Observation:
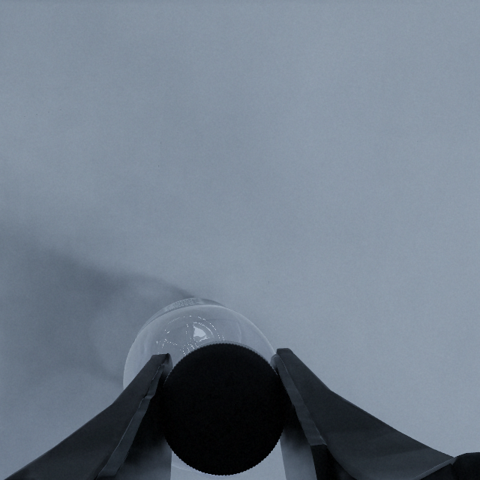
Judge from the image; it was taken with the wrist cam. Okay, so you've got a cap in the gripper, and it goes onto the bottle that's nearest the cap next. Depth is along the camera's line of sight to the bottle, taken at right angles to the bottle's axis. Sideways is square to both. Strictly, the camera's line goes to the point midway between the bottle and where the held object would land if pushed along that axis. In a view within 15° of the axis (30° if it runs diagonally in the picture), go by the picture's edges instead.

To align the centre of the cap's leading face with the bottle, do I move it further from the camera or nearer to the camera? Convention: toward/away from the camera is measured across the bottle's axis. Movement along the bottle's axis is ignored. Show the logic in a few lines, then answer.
Leading end at [223, 400], bottle at [221, 430]
Gap along the axis ≈ 6.8 mm
Pushed straight on, it lands at [220, 394]
Its miss has a component of 32.5 px nearer to the camera
Scale that way ≈ 3.75 px/mm
Offset = 32.5 / 3.75 = 8.7 mm
So: further
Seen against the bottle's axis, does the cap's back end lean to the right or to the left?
left
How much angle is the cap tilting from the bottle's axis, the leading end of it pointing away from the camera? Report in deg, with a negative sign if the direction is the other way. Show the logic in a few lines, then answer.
If it were straight, the cap would be seen about 15° from end-on
It's seen about 7° from end-on
Its back end leans 15 - 7 = 8° nearer to the camera, so its leading end points further from the camera
So: +8
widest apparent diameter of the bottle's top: 97 px
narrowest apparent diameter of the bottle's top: 90 px
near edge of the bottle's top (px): [202, 387]
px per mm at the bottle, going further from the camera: 3.8
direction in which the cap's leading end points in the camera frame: [-0.02, 0.17, 0.99]
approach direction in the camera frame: [-0.15, 0.06, 0.99]
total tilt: 10°
